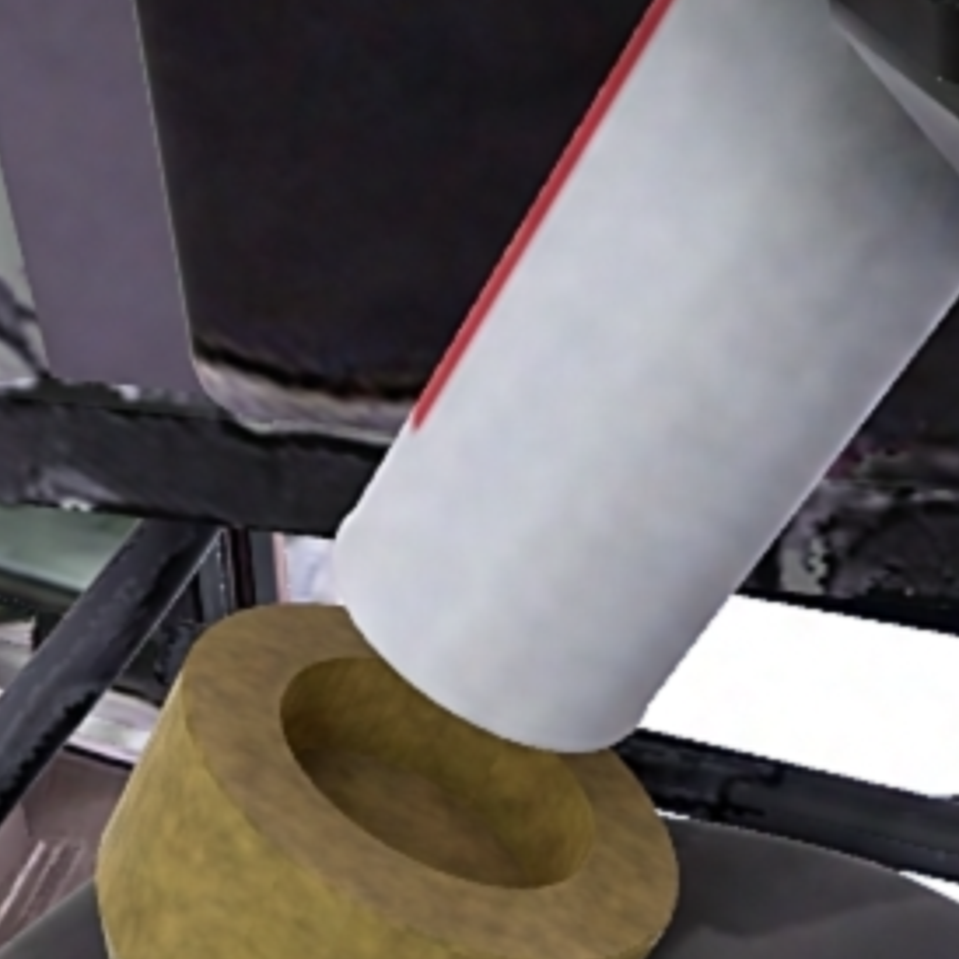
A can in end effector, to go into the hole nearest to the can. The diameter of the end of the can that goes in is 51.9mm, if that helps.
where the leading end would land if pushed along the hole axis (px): (419, 751)
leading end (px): (490, 625)
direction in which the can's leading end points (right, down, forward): [-0.50, 0.72, 0.48]
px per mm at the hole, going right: 6.6
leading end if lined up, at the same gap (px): (514, 640)
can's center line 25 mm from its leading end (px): (578, 494)
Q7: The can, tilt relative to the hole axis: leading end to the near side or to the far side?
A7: far side
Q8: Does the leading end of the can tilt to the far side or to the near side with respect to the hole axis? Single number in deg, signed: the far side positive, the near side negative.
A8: 4
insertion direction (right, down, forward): [-0.46, 0.78, 0.42]
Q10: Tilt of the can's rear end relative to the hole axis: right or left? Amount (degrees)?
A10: 4° right
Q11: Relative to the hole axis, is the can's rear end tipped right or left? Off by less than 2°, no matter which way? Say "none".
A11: right
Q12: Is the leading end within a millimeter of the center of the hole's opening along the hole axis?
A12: no
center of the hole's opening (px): (442, 765)
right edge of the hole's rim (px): (593, 851)
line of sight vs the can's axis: 61°
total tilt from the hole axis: 6°
